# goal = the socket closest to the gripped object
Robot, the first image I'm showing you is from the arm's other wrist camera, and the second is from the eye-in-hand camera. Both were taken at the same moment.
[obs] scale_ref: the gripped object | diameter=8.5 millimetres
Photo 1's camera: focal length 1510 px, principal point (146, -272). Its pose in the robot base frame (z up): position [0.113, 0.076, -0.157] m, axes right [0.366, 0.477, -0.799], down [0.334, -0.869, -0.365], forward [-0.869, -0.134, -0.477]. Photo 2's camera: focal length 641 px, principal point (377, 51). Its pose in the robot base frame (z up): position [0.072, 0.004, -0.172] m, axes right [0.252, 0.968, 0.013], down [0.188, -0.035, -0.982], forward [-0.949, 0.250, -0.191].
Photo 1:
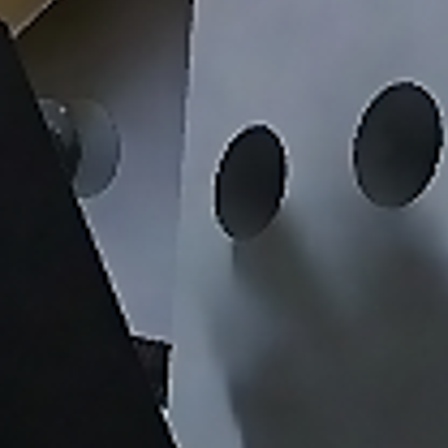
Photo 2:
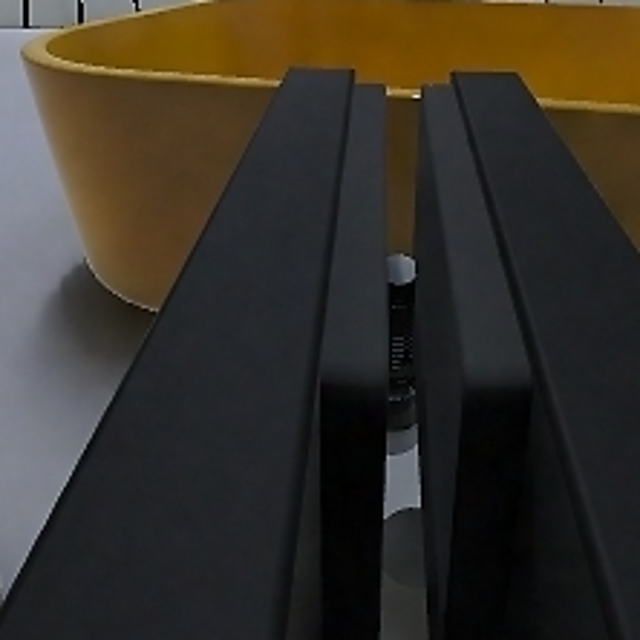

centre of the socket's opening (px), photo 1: (249, 182)
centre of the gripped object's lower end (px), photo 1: (87, 147)
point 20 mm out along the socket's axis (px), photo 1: (68, 129)
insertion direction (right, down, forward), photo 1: [0.80, 0.37, 0.48]
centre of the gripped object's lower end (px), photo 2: (391, 419)
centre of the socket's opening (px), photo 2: (416, 545)
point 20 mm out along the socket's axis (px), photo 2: (421, 399)
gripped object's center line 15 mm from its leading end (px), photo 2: (395, 340)
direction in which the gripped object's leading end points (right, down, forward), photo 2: [-0.02, 0.86, 0.51]
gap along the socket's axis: 15.3 mm
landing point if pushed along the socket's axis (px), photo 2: (389, 527)
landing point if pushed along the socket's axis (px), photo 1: (221, 186)
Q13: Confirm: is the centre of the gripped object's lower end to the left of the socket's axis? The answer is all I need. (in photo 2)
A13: yes
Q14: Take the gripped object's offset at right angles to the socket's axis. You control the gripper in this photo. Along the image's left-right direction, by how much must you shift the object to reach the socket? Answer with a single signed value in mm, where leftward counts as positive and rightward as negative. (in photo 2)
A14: -3.4 mm
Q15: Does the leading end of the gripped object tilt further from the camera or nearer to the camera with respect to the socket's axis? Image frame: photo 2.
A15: further
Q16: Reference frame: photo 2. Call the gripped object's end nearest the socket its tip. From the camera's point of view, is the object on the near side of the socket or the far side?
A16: The far side.
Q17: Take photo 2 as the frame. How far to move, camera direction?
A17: 2.1 mm toward the camera.
